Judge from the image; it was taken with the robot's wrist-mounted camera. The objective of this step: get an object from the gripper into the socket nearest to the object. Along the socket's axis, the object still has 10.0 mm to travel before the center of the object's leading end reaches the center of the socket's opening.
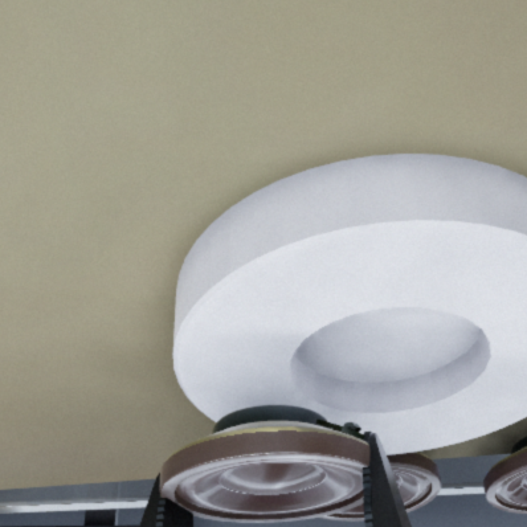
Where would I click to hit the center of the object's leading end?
(271, 425)
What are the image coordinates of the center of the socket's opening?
(390, 365)
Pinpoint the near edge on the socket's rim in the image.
(392, 307)
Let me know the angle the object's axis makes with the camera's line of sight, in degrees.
68 deg
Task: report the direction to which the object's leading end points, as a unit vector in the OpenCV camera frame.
[-0.06, -0.85, 0.52]
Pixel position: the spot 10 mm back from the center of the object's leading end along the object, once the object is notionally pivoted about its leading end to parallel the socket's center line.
(272, 486)
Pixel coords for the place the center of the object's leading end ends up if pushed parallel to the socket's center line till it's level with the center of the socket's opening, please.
(269, 369)
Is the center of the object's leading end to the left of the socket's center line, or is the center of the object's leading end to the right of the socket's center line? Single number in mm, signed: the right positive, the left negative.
-20
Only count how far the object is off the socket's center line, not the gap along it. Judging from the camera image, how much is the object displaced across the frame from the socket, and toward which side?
20 mm toward the left
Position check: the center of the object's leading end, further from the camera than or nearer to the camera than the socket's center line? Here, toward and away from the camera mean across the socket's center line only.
Nearer
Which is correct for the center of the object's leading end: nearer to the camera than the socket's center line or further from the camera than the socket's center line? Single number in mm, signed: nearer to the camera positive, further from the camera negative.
2
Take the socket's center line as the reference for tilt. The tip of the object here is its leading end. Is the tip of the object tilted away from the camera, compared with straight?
No
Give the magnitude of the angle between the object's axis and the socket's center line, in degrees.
6 deg
